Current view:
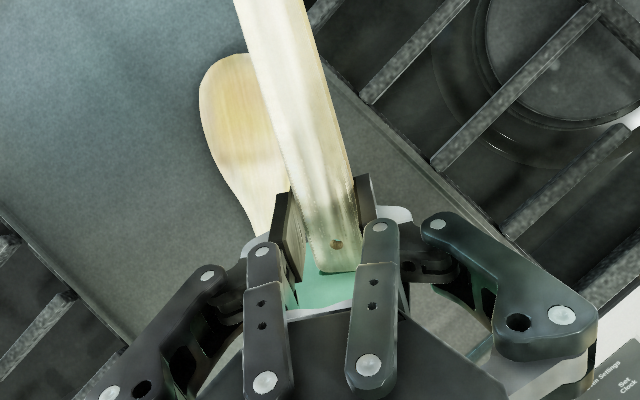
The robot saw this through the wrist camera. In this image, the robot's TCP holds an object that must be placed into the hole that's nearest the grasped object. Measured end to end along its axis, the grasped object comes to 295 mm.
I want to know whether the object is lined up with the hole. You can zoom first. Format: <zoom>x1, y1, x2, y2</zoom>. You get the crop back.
<zoom>230, 40, 490, 300</zoom>
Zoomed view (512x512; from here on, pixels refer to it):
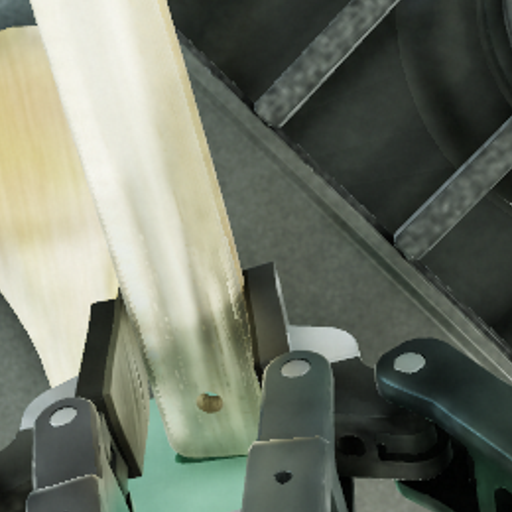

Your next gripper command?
Tilt the object's tail end 14° away from the camera, pivoting on its leading end. Move the object 1.5 mm away from the camera. Then slide it straight in.
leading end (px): x=226, y=447
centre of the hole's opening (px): x=228, y=449
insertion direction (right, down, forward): [0.29, 0.87, 0.40]
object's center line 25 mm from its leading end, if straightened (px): x=197, y=360
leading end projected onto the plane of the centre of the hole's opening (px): x=228, y=453
